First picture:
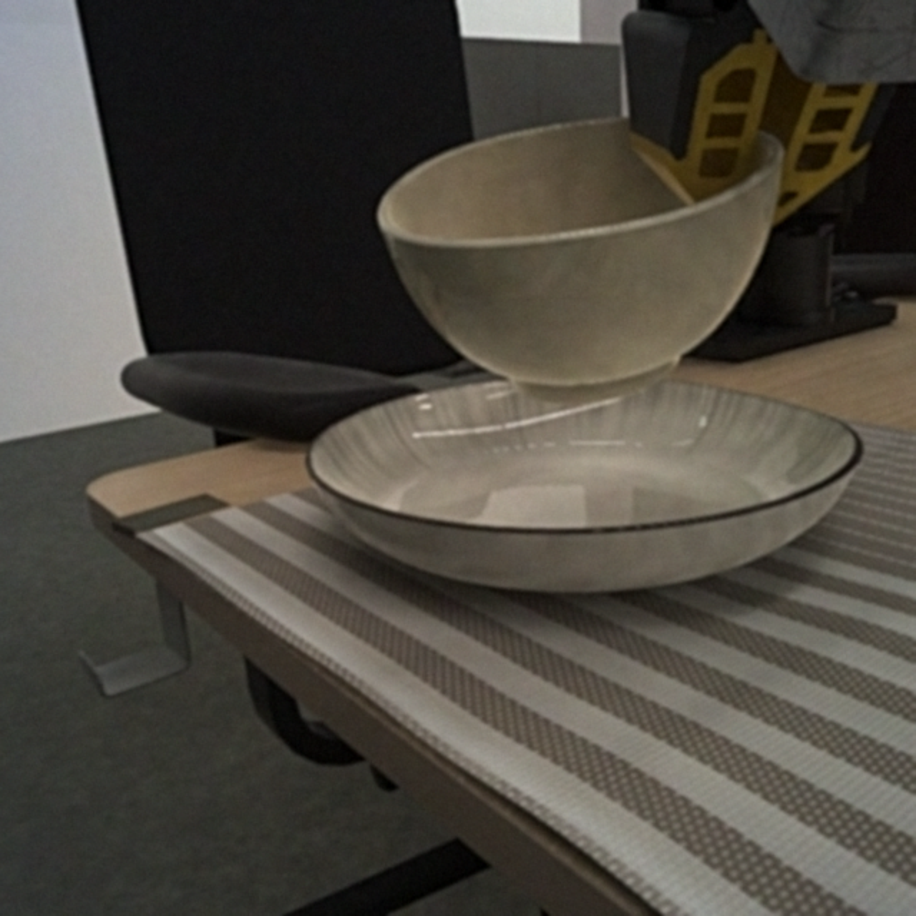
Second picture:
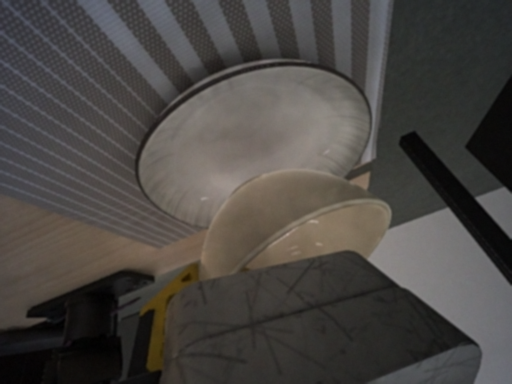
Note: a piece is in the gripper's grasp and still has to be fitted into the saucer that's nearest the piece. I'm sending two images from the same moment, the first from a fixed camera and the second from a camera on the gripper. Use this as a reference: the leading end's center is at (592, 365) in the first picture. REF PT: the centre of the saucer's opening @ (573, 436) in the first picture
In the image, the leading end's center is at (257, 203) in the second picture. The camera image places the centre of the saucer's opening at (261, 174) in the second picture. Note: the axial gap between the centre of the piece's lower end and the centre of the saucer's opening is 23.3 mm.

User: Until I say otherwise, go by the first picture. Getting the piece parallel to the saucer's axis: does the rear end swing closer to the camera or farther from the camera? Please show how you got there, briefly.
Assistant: If it were straight, the piece would be seen about 79° from end-on
It's seen about 63° from end-on
Its rear end leans 79 - 63 = 16° closer to the camera, so its leading end points farther from the camera
Answer: Farther

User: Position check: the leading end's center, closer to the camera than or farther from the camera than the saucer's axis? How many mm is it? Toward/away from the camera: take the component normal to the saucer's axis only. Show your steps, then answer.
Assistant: The first picture: leading end at (592, 365), saucer at (573, 436)
The second picture: leading end at (257, 203), saucer at (261, 174)
Let g be the gap along the axis, d the offset away from the first picture's camera, and s the offset to the right in the first picture
s ≈ 6.9 mm
In the first picture it looks 24.2 mm out along the axis: 0.96 g + 0.27 d = 24.2
In the second picture it looks -9.5 mm across the axis (right is positive): -0.59 d - 0.8 s = -9.5
Solving: g = 23.3 mm, d = 6.7 mm
Answer: Farther, 6.7 mm

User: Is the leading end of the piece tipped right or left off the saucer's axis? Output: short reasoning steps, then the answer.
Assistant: Leading end at (592, 365)
50 mm back along its center line: (574, 222)
If it were straight, that would be at (590, 212)
The difference has a component of 16.2 px left
At about 3.18 px/mm, that's 16.2 / 3.18 = 5.1 mm
Its rear end leans asin(5.1 / 50) = 6° that way, so its leading end points right
Answer: Right
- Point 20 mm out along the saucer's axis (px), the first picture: (572, 379)
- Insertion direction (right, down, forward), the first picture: [0.06, 0.96, 0.29]
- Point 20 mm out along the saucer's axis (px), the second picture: (267, 194)
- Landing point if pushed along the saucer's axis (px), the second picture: (250, 179)
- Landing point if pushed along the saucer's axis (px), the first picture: (593, 431)

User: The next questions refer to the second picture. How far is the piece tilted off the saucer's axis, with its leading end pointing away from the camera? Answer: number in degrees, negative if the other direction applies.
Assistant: +10
